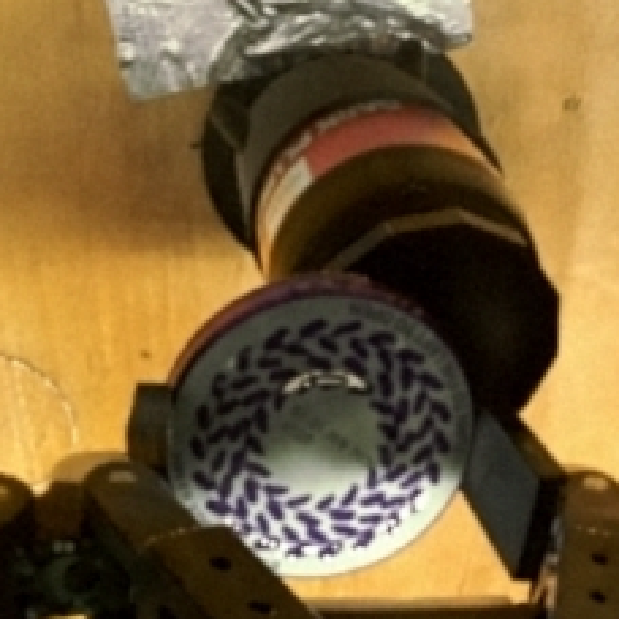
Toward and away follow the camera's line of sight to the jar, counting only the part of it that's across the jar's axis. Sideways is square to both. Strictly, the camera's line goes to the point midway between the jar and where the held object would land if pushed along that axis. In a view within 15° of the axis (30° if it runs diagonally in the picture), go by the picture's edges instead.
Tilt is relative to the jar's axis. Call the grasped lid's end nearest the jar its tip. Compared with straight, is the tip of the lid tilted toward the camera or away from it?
The tip is tilted 11° away from the camera.
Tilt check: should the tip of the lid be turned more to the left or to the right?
right
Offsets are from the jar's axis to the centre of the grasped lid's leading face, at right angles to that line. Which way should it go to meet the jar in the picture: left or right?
Right
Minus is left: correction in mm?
30 mm
